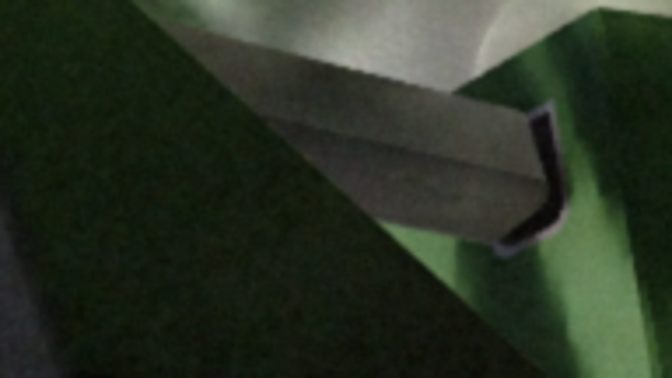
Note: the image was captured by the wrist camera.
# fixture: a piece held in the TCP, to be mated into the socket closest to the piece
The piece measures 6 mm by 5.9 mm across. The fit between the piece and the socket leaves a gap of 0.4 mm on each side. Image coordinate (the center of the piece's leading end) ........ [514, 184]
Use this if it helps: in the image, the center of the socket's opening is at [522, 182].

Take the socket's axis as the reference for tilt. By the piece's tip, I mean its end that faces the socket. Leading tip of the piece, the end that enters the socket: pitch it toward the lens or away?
Toward the lens
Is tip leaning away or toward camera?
away
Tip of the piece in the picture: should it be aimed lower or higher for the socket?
higher
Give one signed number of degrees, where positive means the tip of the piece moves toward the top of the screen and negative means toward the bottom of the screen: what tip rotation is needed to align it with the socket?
6
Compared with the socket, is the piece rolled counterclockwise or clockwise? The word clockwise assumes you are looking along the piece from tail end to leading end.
counterclockwise
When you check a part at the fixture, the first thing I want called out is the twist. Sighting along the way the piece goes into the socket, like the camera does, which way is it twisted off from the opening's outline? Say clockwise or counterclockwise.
counterclockwise
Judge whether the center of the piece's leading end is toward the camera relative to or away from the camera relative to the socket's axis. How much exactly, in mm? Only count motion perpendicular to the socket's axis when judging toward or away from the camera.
toward, 1.8 mm
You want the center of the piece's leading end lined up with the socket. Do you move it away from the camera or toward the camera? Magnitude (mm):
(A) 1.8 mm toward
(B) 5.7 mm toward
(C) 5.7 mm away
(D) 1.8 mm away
D
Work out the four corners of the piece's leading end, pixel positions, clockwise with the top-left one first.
[469, 168], [535, 114], [561, 200], [494, 254]
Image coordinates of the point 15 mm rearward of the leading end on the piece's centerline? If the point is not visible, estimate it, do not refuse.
[310, 138]
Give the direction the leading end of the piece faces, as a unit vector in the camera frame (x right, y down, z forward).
[0.68, 0.16, 0.71]
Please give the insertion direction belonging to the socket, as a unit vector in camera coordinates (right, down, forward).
[0.75, 0.06, 0.66]
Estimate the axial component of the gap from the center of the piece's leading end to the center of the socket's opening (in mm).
1.9 mm
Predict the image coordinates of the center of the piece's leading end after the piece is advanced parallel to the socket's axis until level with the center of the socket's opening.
[541, 186]
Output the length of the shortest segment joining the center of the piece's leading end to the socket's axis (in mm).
1.8 mm
